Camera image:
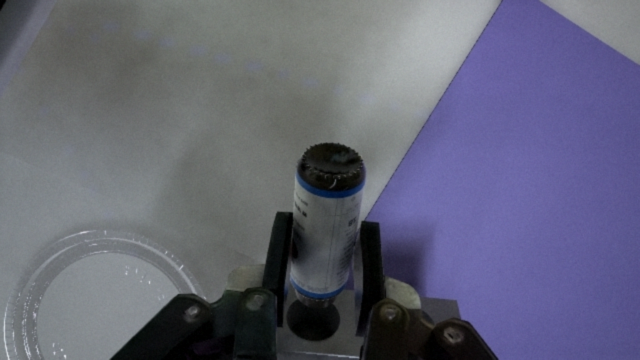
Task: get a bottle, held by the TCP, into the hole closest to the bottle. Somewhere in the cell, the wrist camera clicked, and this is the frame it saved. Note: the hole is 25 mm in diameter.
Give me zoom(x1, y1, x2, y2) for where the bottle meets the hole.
zoom(170, 50, 480, 360)
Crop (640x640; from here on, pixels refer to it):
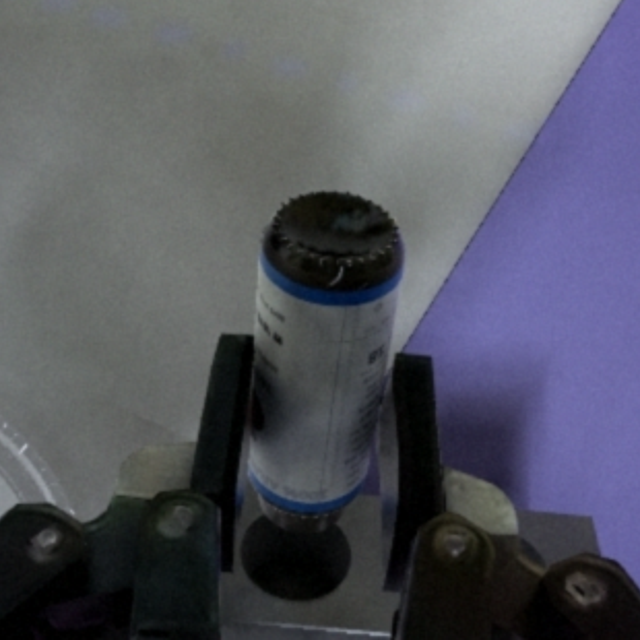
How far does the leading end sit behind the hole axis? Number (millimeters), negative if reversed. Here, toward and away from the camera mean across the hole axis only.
-3.6
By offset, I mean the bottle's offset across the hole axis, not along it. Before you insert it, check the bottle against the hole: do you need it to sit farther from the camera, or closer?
Farther
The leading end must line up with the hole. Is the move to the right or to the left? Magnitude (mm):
0.0 mm
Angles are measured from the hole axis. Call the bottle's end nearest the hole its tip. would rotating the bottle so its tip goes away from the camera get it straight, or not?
no
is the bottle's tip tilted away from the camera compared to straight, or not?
yes
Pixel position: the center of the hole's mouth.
(295, 552)
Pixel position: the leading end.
(303, 496)
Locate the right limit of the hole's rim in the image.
(351, 559)
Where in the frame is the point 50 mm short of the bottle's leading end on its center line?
(324, 317)
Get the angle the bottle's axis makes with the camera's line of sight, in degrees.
38°
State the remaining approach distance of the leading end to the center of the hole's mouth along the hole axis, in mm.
23.4 mm
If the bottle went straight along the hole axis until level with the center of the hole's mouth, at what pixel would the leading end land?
(293, 565)
